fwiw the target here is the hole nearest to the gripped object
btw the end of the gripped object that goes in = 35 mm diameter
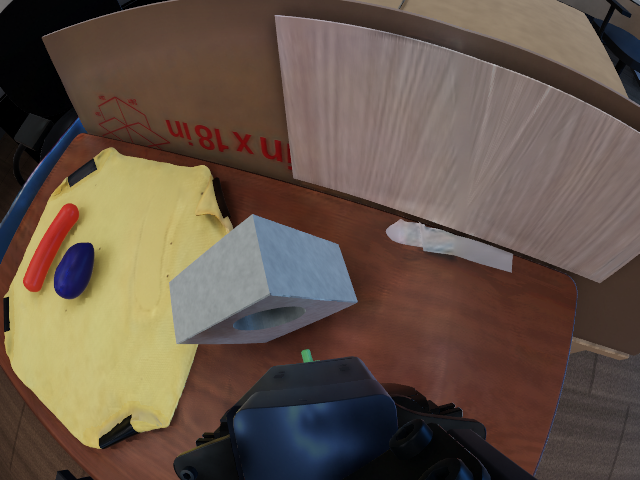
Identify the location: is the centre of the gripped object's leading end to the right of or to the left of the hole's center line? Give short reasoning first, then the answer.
Leading end at (305, 350), hole at (269, 319)
Gap along the axis ≈ 22.8 mm
Pushed straight in, it lands at (293, 306)
Its miss has a component of 26.2 px right
Scale that way ≈ 1.92 px/mm
Offset = 26.2 / 1.92 = 13.6 mm
Final answer: Right
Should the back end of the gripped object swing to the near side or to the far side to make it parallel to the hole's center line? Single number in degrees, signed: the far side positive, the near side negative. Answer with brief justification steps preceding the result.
If it were straight, the gripped object would be seen about 83° from end-on
It's seen about 77° from end-on
Its back end leans 83 - 77 = 6° to the near side, so its leading end points to the far side
Final answer: 6
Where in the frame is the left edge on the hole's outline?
(233, 327)
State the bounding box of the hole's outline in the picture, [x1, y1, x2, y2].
[233, 306, 305, 330]
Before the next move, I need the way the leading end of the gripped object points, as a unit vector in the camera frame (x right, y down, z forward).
[-0.27, -0.81, 0.52]
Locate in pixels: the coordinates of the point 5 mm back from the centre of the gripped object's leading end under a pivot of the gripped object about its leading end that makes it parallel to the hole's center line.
(307, 360)
